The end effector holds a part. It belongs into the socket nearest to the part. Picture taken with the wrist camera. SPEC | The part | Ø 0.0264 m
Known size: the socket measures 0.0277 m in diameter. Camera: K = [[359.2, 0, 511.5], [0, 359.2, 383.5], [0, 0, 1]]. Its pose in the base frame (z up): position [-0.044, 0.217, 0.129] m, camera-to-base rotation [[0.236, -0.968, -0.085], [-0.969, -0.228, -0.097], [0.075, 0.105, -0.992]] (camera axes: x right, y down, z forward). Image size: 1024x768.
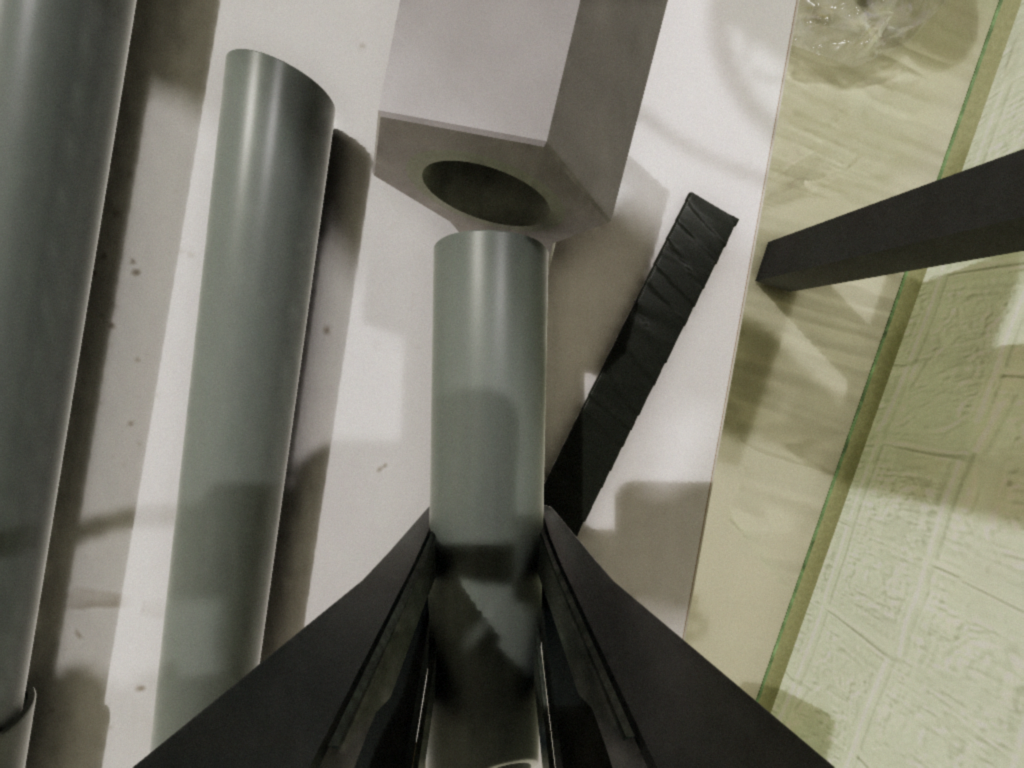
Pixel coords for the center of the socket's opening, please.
[487, 198]
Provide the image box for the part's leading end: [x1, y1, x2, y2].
[433, 229, 548, 269]
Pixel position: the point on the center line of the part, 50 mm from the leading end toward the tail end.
[487, 467]
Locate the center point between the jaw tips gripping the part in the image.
[487, 527]
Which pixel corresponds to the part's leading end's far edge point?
[487, 269]
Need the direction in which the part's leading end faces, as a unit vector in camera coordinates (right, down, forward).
[0.02, -1.00, -0.01]
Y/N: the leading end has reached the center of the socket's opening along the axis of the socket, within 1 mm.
No
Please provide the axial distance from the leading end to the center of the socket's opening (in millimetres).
9.4 mm
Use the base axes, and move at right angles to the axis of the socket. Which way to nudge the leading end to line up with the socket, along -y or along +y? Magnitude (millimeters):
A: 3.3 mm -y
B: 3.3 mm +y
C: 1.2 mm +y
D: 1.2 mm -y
B
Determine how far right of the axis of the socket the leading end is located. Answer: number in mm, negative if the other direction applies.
3.6
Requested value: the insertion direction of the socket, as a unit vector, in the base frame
[1.00, 0.00, 0.00]
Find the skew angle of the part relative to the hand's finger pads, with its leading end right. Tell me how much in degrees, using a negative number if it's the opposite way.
0
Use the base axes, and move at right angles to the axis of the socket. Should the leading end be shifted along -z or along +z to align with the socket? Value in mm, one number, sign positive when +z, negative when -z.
5.4
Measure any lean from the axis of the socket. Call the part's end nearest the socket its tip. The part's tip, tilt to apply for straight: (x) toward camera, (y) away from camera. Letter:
x
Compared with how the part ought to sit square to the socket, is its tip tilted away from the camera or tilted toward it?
Away from the camera
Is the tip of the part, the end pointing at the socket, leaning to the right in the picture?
No
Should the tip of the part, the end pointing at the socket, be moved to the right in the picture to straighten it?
Yes
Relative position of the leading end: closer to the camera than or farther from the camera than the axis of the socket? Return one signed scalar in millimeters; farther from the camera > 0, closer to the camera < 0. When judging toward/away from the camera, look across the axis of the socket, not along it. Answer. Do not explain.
5.2
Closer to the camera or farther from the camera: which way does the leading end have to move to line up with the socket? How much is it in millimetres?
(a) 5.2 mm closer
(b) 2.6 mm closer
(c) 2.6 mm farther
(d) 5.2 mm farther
a
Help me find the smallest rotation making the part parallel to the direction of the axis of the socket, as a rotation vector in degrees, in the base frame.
[0, -5, -12]
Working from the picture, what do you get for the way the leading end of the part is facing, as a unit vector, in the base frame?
[0.97, 0.21, -0.09]
